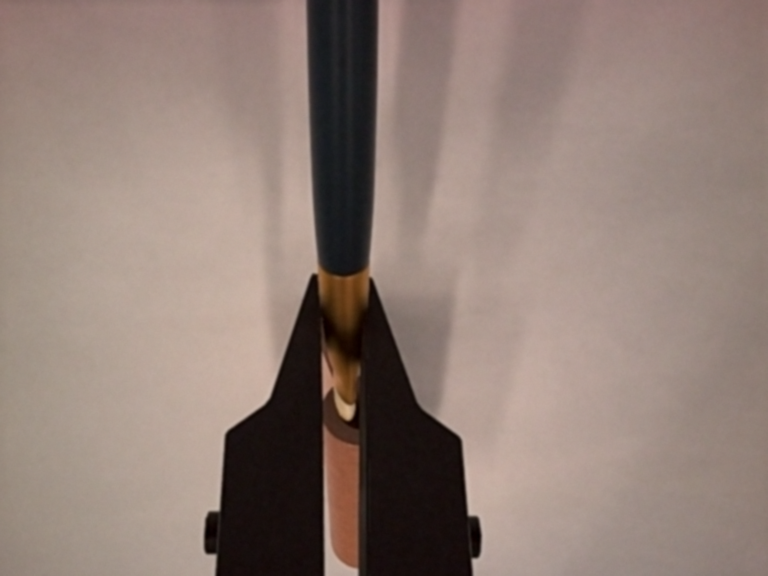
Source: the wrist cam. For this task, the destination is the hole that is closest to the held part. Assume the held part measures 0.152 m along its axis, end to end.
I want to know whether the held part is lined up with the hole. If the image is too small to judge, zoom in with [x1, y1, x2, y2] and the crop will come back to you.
[240, 280, 440, 480]
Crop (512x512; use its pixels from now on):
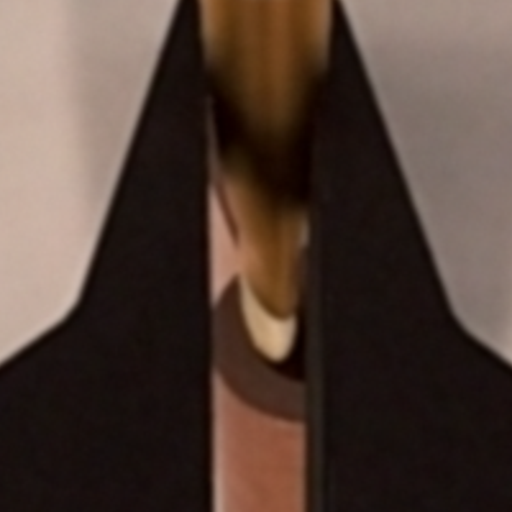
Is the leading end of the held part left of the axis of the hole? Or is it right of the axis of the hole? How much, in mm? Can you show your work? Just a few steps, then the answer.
Leading end at x=266, y=343, hole at x=311, y=332
Gap along the axis ≈ 5.4 mm
Pushed straight in, it lands at x=268, y=382
Its miss has a component of 44.7 px left
Scale that way ≈ 13.78 px/mm
Offset = 44.7 / 13.78 = 3.2 mm
=> 3.2 mm left
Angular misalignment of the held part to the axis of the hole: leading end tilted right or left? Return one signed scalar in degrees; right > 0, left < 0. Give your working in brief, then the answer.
Leading end at x=266, y=343
30 mm back along its center line: x=266, y=92
If it were straight, that would be at x=257, y=83
The difference has a component of 8.9 px right
At about 16.74 px/mm, that's 8.9 / 16.74 = 0.5 mm
Its rear end leans asin(0.5 / 30) = 1° that way, so its leading end points left
=> -1
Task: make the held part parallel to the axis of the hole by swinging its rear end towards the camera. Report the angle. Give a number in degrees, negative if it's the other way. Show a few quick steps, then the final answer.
Leading end at x=266, y=343
30 mm back along its center line: x=266, y=92
If it were straight, that would be at x=257, y=83
The difference has a component of 8.7 px towards the camera
At about 13.3 px/mm, that's 8.7 / 13.3 = 0.7 mm
Its rear end leans asin(0.7 / 30) = 1° that way, so its leading end points away from the camera
=> -1
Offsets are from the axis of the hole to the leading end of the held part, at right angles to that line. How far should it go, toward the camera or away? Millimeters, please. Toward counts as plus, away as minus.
-4.1 mm
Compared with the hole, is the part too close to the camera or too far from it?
Too close
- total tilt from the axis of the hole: 2 degrees
